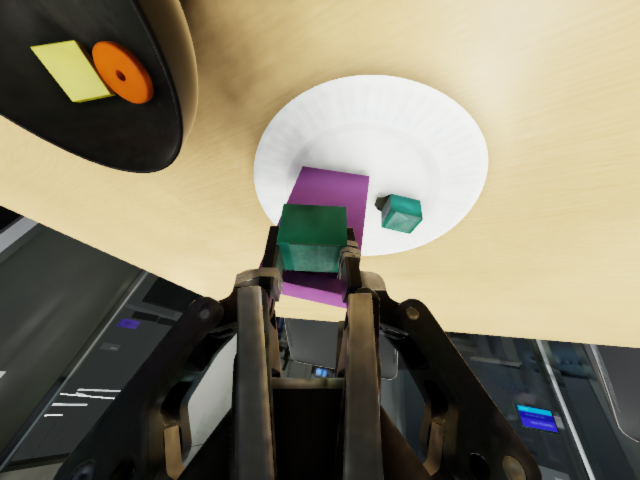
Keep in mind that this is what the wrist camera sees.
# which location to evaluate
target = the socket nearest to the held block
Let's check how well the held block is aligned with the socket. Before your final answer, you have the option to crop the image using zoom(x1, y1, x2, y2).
zoom(270, 200, 380, 310)
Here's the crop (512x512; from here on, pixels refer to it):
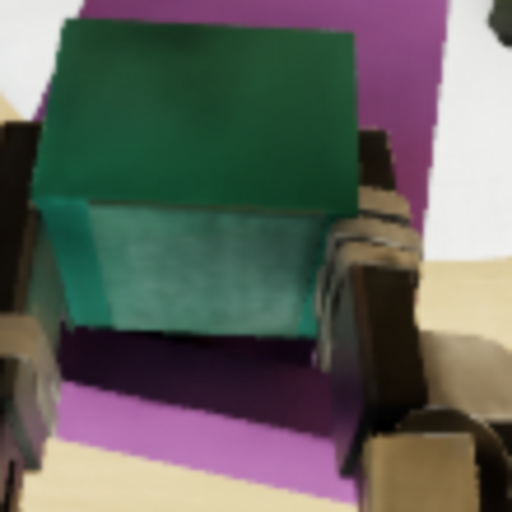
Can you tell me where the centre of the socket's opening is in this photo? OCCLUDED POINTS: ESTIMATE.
(200, 255)
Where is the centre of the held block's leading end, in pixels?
(200, 254)
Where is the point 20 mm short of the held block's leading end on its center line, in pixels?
(200, 190)
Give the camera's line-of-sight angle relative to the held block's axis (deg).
26.1 degrees
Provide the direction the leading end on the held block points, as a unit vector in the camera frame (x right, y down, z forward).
[-0.03, 0.51, 0.86]
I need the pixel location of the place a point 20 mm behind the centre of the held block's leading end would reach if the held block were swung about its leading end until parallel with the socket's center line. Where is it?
(199, 181)
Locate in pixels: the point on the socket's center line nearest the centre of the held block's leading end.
(199, 244)
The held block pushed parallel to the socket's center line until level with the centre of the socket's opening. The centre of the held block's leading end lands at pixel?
(200, 265)
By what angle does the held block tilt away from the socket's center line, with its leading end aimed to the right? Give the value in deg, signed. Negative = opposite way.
-0.5
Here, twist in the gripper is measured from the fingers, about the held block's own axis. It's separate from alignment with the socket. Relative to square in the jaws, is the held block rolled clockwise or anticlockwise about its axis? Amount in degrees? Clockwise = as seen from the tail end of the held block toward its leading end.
Clockwise, 2.2 degrees
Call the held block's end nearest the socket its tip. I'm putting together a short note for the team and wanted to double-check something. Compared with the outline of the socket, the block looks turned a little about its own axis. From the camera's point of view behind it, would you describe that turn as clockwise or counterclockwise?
Counterclockwise
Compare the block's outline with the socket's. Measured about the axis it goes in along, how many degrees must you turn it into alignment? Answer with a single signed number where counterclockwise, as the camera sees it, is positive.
-9.9 degrees
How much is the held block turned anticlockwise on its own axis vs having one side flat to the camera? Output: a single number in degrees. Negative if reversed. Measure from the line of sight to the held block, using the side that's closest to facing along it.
-3.4
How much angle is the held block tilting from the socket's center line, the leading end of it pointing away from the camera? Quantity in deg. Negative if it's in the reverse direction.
3.8
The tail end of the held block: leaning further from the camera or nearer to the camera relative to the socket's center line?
Nearer
